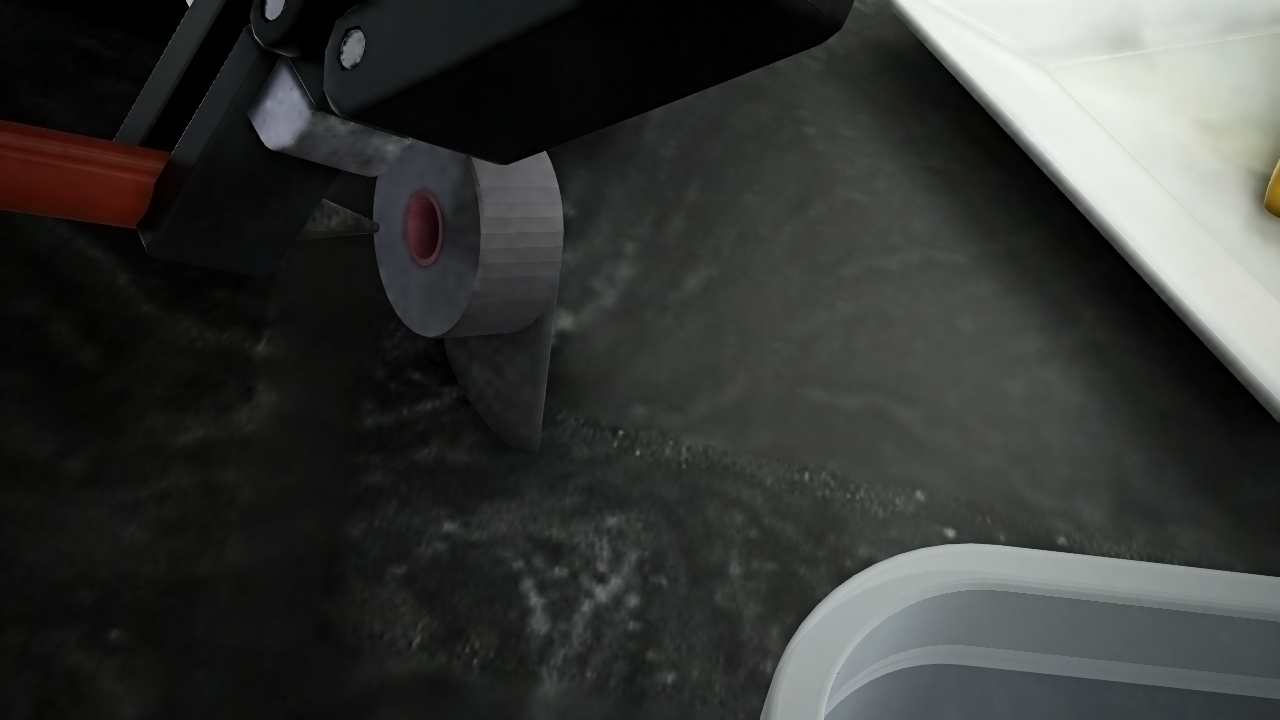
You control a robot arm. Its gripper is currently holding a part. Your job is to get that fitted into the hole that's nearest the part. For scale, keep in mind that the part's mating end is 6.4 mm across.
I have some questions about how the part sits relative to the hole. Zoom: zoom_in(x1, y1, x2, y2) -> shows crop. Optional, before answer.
zoom_in(280, 120, 470, 310)
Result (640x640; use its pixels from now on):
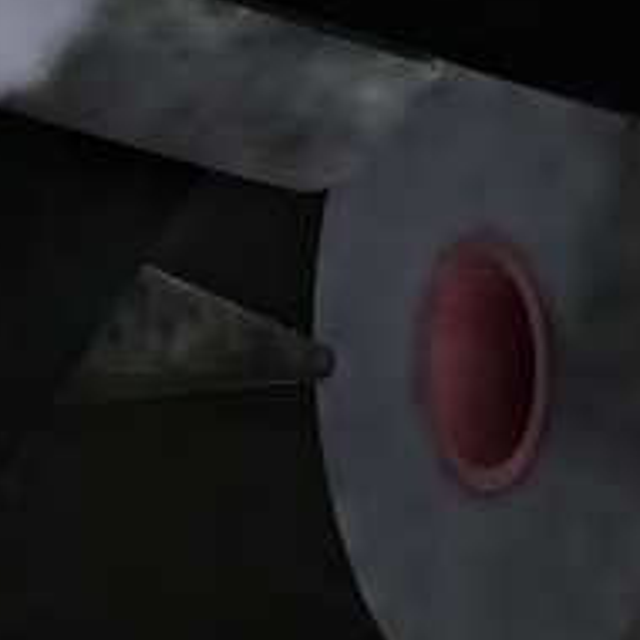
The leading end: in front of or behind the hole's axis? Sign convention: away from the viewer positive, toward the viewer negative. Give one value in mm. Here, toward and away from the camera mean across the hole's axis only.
1.9
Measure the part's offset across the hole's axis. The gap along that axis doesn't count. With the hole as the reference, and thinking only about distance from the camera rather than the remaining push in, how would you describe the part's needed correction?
Closer to the camera
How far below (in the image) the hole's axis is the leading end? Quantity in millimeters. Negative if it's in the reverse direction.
-0.1
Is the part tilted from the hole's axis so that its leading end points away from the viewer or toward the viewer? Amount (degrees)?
away, 9 deg
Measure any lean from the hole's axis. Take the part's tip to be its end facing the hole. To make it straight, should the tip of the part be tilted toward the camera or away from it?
The tip should be tilted 9° toward the camera.
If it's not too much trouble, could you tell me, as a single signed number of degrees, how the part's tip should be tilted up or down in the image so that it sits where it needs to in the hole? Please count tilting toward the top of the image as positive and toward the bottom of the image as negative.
+9°
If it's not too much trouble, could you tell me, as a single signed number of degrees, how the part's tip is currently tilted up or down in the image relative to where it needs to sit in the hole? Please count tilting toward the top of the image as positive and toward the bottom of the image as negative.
-9°
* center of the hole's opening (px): (482, 362)
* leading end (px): (331, 364)
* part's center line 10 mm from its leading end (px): (164, 336)
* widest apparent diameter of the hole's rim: 214 px
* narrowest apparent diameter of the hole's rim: 103 px
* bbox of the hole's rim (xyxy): [431, 256, 535, 469]
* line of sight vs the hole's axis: 61 deg
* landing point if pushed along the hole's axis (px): (465, 361)
